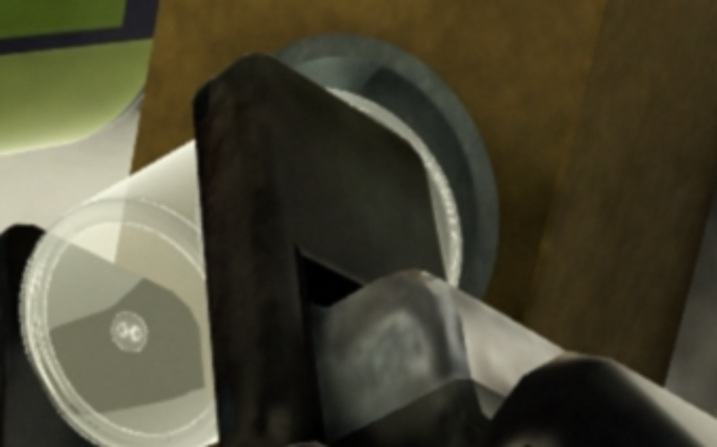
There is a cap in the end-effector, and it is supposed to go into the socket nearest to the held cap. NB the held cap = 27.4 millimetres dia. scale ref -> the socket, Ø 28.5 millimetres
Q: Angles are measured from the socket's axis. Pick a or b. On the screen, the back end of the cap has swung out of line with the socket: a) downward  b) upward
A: a

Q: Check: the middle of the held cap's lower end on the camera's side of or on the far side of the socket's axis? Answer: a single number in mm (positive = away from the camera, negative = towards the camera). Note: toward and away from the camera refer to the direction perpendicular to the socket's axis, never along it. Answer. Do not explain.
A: -0.4

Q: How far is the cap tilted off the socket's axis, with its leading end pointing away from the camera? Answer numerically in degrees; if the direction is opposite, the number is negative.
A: 5

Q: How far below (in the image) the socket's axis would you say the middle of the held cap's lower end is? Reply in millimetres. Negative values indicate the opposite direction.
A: 1.9

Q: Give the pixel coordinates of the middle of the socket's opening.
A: (345, 206)

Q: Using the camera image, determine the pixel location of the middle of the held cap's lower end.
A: (326, 232)

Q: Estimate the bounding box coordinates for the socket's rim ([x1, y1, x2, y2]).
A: [226, 56, 477, 353]

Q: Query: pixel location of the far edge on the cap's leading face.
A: (208, 265)

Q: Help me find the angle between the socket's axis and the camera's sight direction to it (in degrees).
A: 35

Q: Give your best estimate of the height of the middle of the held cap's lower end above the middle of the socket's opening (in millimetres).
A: 4.7

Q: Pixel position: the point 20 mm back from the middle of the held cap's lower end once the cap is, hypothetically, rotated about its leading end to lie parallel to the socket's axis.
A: (191, 270)

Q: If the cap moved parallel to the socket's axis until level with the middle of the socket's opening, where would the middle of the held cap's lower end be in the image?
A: (354, 225)
